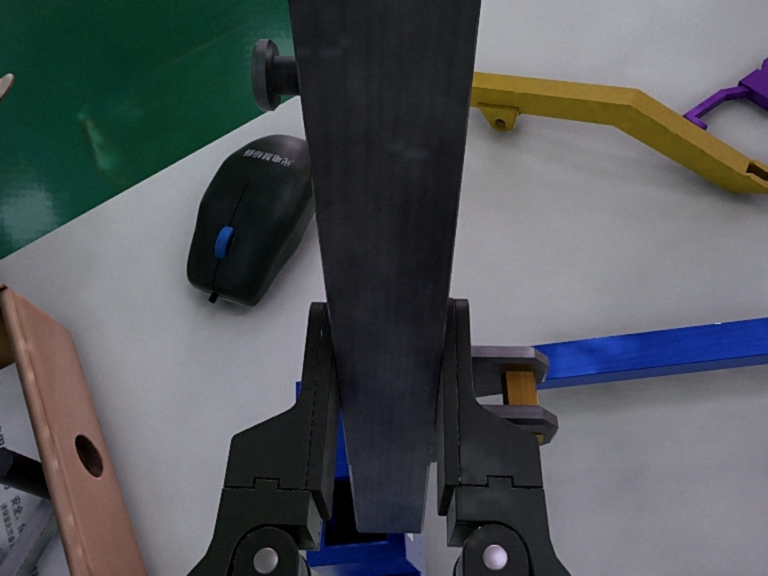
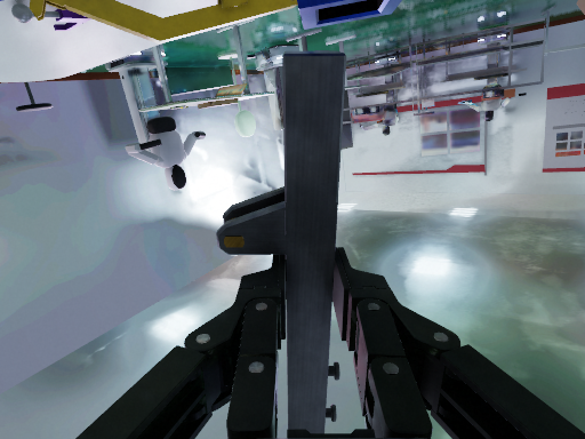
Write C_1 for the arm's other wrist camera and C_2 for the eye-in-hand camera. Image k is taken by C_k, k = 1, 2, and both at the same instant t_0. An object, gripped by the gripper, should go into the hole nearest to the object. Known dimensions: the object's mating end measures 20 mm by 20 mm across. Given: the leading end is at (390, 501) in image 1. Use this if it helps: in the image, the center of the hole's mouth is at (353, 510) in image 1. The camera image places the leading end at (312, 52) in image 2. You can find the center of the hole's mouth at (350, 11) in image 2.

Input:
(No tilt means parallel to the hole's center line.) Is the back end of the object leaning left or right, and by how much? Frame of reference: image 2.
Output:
Left, 9°
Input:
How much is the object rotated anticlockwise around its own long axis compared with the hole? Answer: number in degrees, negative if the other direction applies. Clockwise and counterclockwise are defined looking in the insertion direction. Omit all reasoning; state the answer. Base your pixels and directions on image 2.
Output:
-4
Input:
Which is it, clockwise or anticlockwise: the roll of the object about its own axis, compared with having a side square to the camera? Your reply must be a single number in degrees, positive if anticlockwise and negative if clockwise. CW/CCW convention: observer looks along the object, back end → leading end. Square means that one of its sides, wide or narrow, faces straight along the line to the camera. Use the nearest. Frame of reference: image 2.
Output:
-3
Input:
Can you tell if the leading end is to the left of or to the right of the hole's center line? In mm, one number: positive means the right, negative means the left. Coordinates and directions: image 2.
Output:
-13
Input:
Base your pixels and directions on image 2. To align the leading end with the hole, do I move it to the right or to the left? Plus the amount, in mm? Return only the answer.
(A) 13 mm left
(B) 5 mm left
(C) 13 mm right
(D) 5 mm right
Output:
C
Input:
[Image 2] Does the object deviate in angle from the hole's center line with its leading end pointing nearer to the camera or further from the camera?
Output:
Nearer
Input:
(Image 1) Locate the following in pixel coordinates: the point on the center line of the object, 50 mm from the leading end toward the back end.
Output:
(389, 428)
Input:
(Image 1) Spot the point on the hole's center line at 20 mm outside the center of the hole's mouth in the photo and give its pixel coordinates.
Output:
(340, 497)
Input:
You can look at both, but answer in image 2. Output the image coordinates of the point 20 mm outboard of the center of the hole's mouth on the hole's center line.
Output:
(356, 77)
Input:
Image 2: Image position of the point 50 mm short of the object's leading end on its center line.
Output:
(310, 190)
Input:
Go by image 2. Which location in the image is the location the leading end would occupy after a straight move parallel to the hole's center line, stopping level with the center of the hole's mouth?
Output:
(309, 18)
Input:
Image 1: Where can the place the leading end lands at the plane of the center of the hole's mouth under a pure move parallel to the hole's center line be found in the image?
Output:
(394, 507)
